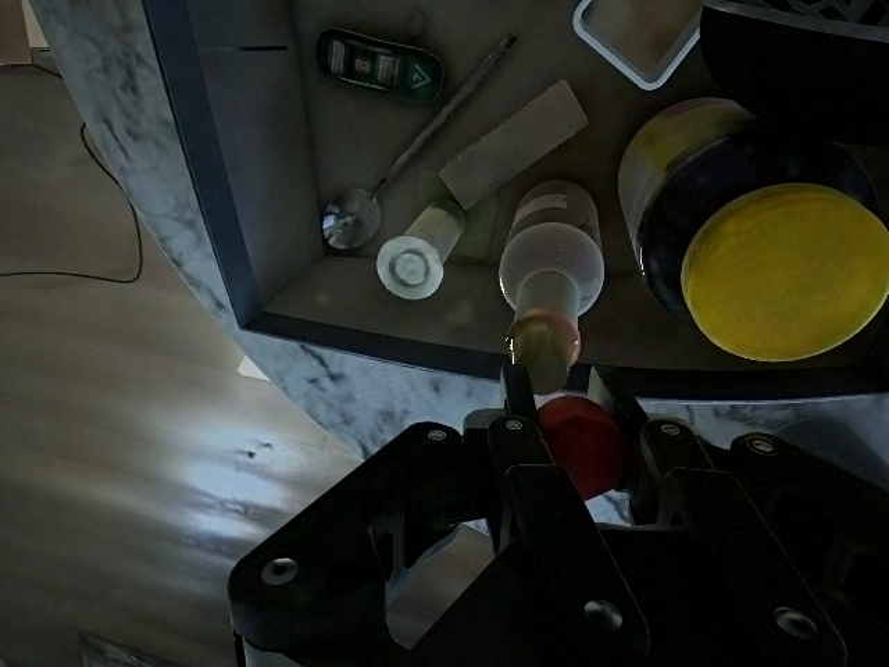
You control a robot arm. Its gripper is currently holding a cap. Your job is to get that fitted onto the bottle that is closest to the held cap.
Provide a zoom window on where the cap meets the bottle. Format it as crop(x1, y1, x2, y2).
crop(470, 270, 710, 510)
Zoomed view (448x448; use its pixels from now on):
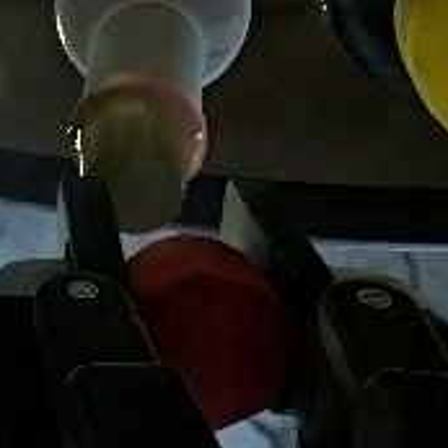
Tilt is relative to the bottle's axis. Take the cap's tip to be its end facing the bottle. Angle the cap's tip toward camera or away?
toward
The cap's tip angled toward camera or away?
away
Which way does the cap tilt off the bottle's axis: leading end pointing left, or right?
left
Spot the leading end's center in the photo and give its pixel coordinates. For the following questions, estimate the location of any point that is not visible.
(185, 308)
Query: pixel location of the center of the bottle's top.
(131, 193)
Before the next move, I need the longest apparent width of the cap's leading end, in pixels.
159
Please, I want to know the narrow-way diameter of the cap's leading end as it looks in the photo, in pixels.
143
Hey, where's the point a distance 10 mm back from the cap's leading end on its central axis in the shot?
(201, 338)
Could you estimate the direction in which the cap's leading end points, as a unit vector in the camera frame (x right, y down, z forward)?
[0.02, -0.24, 0.97]
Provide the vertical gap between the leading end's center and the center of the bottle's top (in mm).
29.6
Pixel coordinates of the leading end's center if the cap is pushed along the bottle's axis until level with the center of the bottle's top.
(187, 199)
